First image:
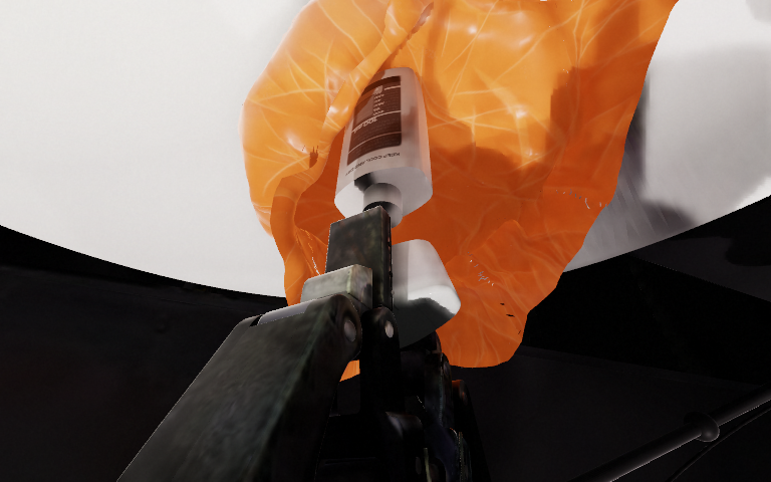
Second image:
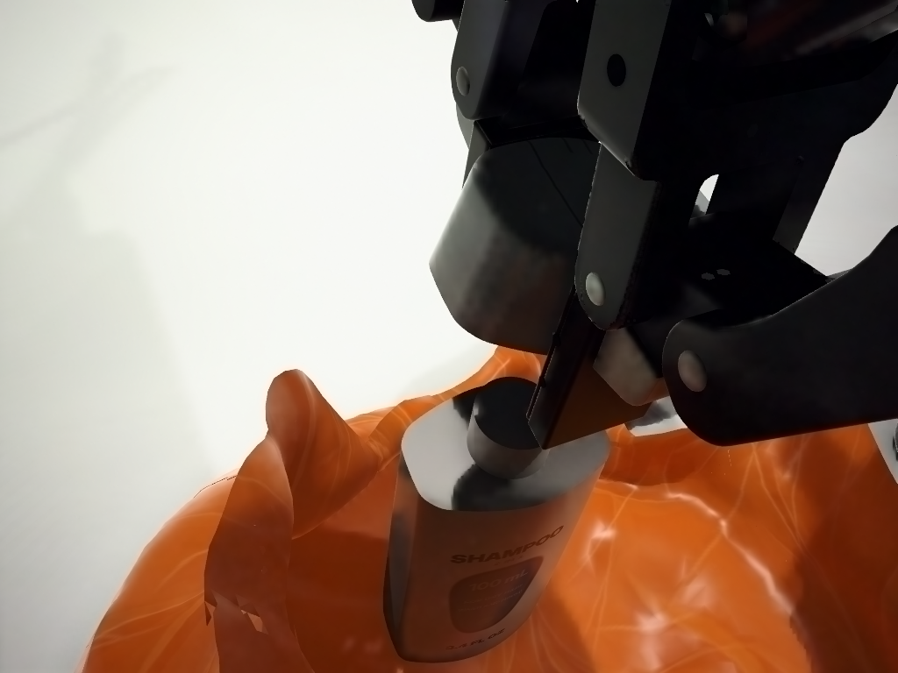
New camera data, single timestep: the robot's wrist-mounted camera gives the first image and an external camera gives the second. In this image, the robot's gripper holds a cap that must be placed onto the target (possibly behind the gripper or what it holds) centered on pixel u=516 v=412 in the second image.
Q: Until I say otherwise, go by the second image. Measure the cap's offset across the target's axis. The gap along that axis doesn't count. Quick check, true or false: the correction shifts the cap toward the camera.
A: True

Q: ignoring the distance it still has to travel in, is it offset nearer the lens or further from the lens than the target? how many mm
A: further from the lens, 2 mm

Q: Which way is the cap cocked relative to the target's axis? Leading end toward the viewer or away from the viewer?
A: Toward

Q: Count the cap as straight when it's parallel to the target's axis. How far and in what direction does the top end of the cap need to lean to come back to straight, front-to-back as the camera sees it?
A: 7° toward the camera

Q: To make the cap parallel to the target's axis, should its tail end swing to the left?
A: Yes

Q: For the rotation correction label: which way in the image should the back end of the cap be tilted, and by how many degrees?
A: Left, 13°
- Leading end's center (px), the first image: [381, 278]
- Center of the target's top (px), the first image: [382, 216]
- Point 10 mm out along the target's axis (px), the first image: [381, 233]
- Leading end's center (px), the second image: [552, 289]
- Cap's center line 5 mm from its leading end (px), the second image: [565, 269]
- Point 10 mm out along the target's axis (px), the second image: [525, 382]
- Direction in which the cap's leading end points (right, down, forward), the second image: [-0.35, 0.64, 0.68]
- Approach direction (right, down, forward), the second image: [-0.10, 0.64, 0.76]
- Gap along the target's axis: 34 mm
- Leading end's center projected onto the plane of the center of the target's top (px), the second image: [519, 402]
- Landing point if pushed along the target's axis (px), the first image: [383, 212]

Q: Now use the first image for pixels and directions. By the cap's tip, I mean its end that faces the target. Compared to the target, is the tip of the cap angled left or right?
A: Left.
